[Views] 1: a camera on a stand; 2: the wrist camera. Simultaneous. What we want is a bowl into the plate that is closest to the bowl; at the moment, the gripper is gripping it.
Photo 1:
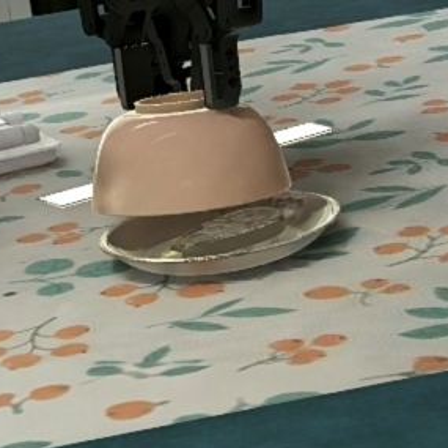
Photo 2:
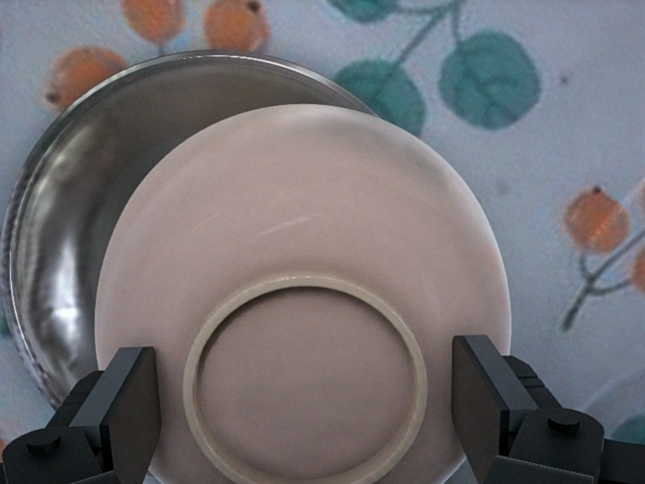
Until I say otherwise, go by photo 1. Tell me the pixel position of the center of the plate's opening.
[219, 223]
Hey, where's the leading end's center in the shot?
[191, 197]
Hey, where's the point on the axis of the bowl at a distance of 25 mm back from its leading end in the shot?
[186, 155]
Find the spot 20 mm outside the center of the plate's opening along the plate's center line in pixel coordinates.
[214, 190]
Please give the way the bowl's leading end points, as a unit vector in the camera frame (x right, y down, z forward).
[0.12, 0.97, 0.23]
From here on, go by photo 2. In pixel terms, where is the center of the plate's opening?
[220, 280]
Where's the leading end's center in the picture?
[304, 307]
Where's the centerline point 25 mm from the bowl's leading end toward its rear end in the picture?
[304, 337]
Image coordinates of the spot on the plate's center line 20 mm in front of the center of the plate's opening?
[208, 293]
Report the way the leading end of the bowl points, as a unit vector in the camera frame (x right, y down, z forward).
[-0.03, -0.22, 0.97]
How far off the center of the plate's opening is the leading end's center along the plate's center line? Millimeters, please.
12.0 mm
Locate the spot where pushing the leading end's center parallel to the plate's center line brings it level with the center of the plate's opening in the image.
[306, 298]
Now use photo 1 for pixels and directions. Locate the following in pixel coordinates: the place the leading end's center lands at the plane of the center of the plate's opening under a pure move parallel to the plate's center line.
[194, 216]
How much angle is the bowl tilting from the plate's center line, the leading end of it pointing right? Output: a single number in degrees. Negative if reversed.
-2
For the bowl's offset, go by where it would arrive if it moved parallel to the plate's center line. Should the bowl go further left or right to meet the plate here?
right
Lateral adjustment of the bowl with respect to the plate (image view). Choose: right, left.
Right
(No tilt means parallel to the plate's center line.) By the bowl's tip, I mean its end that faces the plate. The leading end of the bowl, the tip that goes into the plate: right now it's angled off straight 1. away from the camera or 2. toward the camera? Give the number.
2
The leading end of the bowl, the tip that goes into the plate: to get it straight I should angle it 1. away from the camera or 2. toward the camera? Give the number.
1
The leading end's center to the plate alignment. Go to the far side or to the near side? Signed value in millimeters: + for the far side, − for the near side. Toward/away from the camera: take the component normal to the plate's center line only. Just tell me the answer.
-24.2
